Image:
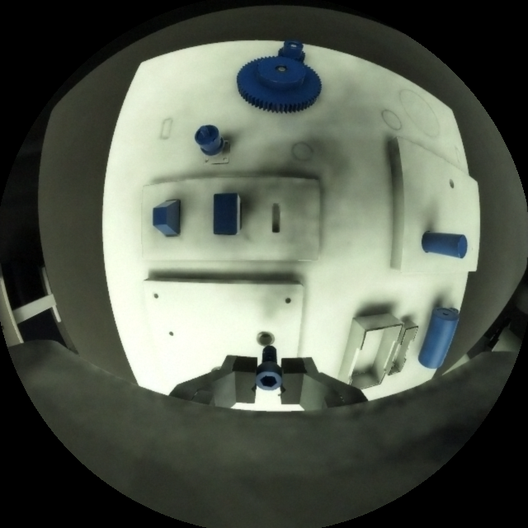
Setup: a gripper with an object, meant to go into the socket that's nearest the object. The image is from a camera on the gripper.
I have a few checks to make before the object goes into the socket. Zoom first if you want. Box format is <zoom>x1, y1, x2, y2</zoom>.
<zoom>210, 310, 310, 410</zoom>
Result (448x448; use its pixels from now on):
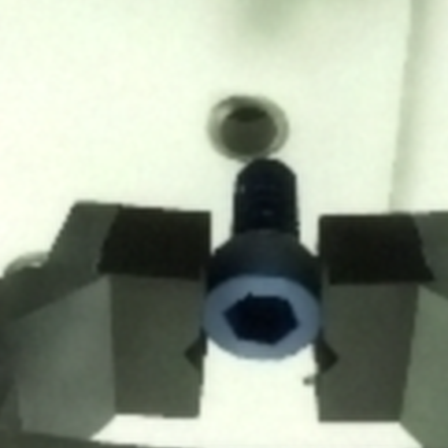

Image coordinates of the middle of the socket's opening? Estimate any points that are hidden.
(248, 131)

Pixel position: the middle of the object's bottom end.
(266, 182)

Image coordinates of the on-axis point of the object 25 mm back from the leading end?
(260, 301)

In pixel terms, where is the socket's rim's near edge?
(246, 107)

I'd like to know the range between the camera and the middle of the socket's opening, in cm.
13.1 cm

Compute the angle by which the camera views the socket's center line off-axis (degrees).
33°

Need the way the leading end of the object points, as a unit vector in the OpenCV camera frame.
[0.05, -0.08, 1.00]

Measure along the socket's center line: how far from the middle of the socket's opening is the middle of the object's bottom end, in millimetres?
19.1 mm

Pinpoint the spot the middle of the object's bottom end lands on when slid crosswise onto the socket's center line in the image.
(253, 207)

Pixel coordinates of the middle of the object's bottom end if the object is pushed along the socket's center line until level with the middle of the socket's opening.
(259, 107)

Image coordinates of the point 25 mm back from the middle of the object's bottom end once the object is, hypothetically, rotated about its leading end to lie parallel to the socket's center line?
(278, 316)

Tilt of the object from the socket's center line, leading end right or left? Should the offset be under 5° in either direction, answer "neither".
neither

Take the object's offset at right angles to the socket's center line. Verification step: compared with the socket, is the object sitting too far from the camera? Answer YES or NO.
NO

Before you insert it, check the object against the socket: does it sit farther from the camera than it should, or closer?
Closer

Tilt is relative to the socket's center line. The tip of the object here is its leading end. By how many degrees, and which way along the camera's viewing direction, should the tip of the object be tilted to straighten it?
6° toward the camera

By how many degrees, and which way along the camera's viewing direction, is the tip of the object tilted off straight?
6° away from the camera
